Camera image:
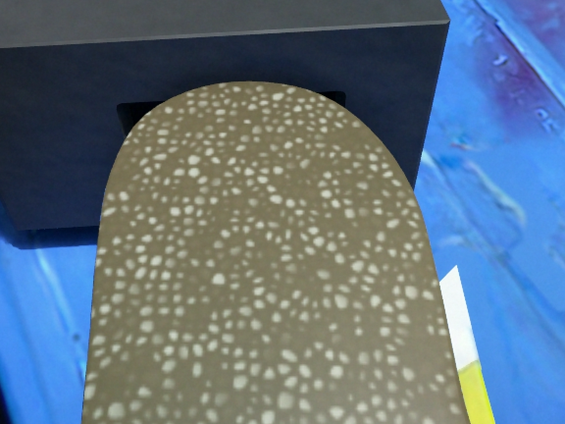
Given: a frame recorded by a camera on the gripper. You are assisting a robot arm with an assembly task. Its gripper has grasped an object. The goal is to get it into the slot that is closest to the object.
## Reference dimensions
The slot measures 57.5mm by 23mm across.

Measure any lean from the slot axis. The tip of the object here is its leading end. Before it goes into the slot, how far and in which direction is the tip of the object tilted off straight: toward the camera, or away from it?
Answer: 6° toward the camera
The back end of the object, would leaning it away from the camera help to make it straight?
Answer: No
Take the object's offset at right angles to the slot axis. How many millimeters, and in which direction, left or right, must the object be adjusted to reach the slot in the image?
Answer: 5.2 mm, left
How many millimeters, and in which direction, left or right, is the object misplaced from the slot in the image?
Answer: 5.2 mm, right
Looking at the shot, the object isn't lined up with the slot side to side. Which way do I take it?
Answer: Left
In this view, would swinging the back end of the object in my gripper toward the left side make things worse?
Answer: Yes
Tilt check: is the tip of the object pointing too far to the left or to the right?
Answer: right
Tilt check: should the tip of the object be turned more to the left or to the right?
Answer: left
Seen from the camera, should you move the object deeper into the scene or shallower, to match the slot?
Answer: Deeper
